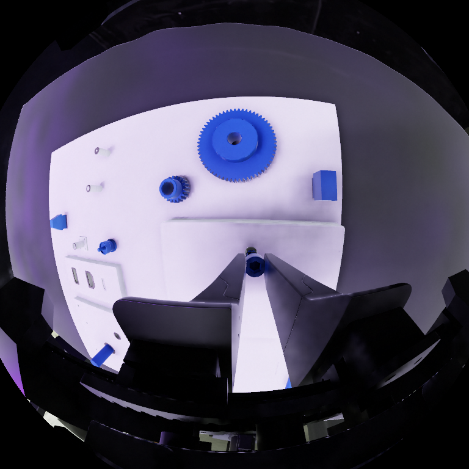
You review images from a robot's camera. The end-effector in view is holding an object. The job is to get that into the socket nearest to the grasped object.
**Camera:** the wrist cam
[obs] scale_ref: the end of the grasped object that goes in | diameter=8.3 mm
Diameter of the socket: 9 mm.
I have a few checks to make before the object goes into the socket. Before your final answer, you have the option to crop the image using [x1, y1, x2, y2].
[200, 210, 300, 310]
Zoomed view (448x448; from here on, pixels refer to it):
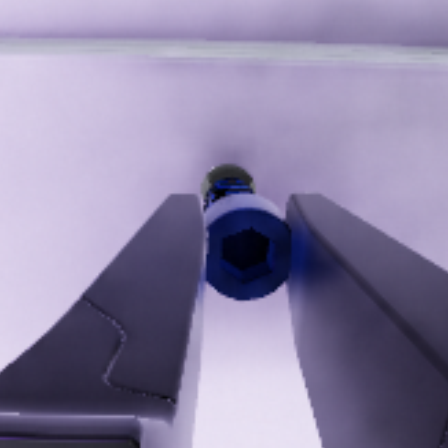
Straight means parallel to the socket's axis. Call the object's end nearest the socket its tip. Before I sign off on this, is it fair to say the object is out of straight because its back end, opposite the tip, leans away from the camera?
No
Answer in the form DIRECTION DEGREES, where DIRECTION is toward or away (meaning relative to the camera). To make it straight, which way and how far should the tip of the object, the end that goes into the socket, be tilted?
toward 2.0
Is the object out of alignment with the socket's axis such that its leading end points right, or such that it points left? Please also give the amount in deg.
5.3 deg left
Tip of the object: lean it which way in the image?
Right
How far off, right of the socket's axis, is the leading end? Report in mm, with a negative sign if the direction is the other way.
0.4
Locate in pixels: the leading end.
(229, 201)
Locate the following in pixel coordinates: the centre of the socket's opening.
(228, 190)
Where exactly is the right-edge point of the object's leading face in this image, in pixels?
(255, 203)
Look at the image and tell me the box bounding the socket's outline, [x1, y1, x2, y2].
[201, 164, 255, 216]
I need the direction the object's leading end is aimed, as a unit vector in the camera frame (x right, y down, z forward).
[0.02, -0.14, 0.99]
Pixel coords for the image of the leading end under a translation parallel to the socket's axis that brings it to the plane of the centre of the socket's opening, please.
(230, 191)
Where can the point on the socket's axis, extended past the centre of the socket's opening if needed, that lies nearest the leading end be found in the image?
(227, 200)
